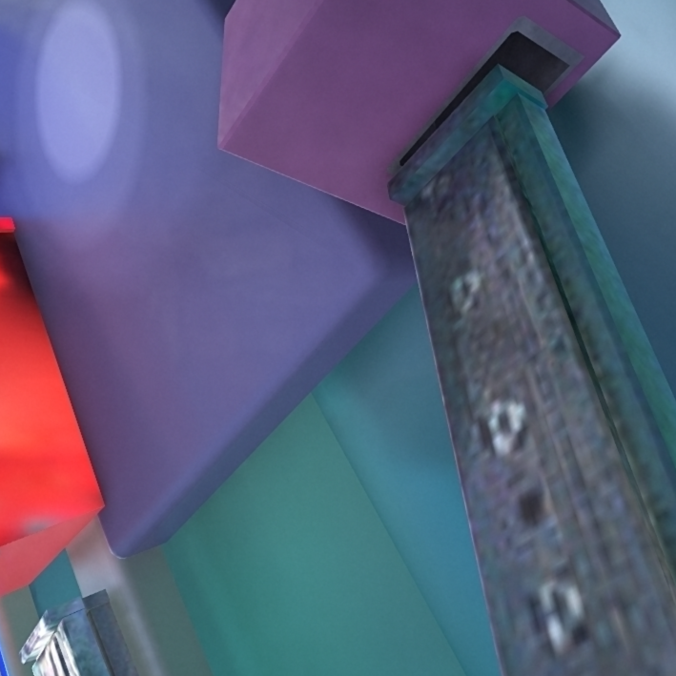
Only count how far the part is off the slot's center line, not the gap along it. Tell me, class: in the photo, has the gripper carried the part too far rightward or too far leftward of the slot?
It has carried it too far leftward.
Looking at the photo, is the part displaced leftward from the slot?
Yes
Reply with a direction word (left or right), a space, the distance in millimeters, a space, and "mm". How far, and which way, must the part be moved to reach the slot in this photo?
right 6 mm
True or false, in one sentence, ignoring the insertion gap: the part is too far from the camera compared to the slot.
True, it is too far from the camera.
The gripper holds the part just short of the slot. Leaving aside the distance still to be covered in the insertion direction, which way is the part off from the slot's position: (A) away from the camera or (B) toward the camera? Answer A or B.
A
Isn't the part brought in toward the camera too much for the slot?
No
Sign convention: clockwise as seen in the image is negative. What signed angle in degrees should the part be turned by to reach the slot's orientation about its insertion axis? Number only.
2
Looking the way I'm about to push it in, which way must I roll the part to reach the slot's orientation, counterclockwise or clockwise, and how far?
Counterclockwise, 2°.
